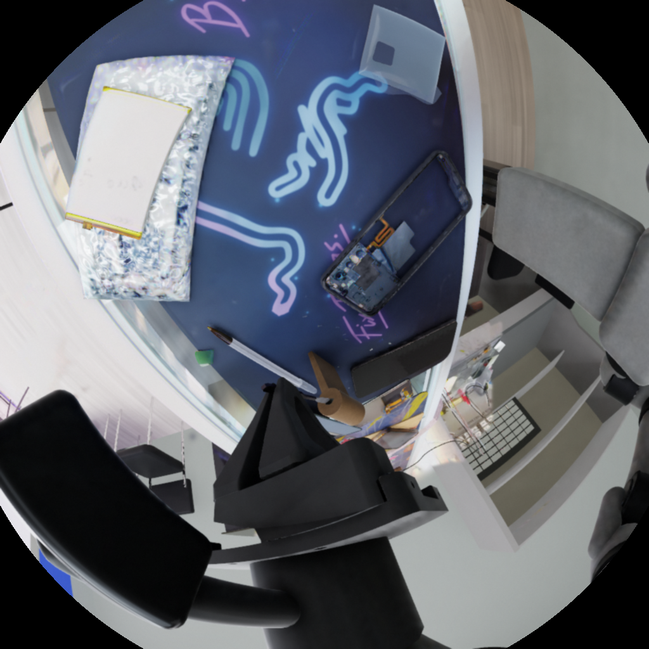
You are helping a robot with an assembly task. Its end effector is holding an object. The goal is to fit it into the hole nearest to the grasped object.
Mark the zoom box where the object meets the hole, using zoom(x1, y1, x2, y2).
zoom(280, 340, 380, 440)
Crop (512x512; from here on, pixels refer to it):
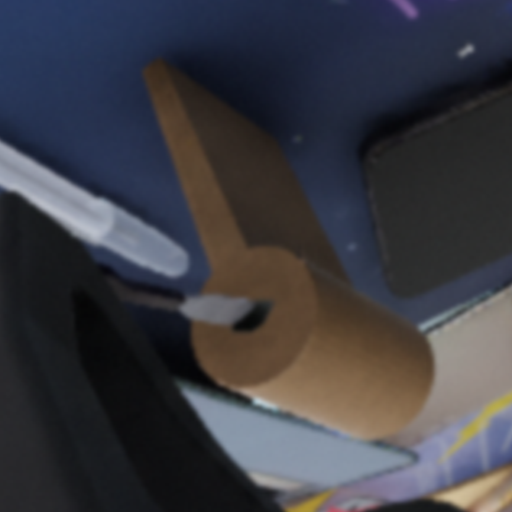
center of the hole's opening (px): (252, 316)
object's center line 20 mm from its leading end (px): (193, 303)
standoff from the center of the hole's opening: 9.5 mm
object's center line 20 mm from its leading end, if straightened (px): (173, 278)
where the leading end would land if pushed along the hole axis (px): (275, 329)
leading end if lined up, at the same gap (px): (221, 300)
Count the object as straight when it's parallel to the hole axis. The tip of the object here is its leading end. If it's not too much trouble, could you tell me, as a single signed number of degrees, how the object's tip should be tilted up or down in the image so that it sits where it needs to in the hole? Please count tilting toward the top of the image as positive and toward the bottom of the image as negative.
-6°
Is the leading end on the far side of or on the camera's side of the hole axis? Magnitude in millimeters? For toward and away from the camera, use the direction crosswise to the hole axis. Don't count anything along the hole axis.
5.7 mm to the camera's side
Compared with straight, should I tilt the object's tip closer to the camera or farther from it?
Closer to the camera.
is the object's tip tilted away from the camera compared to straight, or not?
yes
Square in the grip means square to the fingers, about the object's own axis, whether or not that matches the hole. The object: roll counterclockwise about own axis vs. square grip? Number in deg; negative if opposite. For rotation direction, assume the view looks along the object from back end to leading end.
8
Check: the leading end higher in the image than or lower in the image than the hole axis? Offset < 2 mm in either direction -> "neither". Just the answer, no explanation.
neither
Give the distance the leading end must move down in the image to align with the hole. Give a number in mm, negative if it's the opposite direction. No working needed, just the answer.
-0.3
